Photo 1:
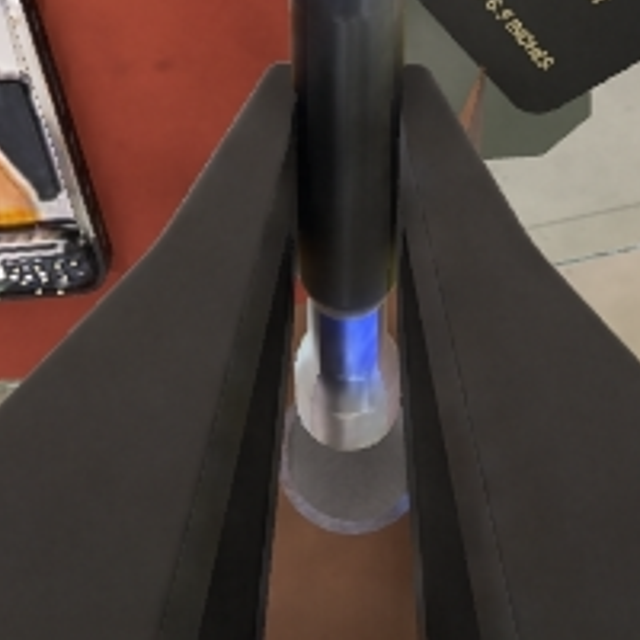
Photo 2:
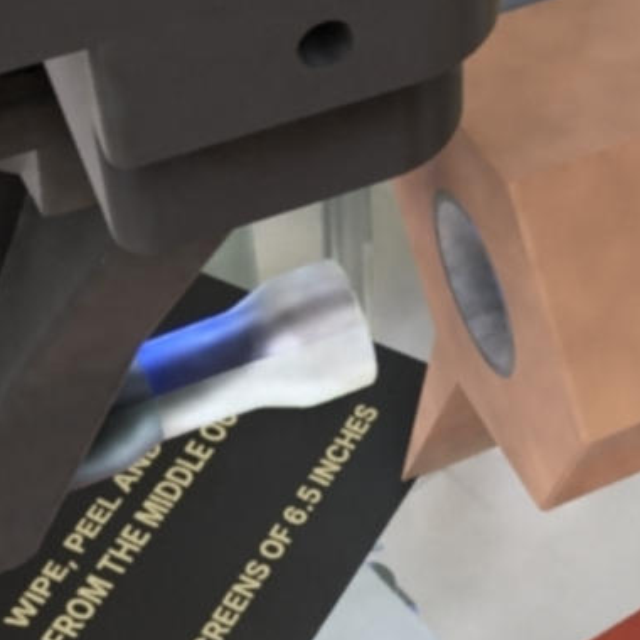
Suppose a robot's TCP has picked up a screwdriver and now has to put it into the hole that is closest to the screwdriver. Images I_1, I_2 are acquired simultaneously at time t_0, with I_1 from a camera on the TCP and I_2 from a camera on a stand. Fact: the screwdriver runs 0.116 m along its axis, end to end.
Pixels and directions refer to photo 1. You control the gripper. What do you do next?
Shift the screwdriver 2 mm farther from the camera. Then slide it straight in.
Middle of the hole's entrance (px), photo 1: (352, 448)
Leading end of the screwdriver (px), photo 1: (348, 398)
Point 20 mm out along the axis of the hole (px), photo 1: (352, 341)
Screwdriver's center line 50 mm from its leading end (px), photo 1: (347, 73)
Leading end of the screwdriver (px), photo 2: (353, 319)
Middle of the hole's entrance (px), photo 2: (472, 283)
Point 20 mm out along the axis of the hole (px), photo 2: (275, 355)
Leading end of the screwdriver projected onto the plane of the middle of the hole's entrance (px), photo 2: (474, 275)
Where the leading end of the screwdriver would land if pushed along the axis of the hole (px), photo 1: (348, 463)
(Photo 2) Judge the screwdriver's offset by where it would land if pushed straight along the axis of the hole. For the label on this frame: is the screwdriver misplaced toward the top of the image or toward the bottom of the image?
Top
